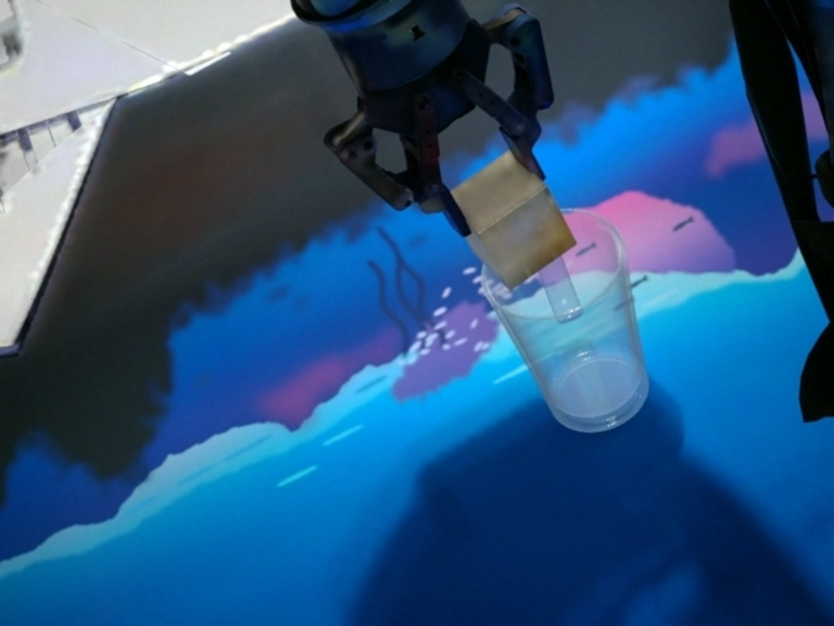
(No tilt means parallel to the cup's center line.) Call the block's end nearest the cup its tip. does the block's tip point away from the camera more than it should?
no
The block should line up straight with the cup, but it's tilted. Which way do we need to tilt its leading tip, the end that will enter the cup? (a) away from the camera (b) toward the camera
a
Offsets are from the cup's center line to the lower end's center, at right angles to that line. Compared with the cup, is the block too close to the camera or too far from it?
Too far
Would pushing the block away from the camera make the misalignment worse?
Yes
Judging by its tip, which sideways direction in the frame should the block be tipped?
Left
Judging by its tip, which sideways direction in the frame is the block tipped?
Right
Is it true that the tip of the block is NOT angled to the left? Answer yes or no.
yes
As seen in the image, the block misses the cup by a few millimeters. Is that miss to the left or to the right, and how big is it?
To the left, 12.6 mm
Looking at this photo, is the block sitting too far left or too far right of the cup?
It's sitting too far left.
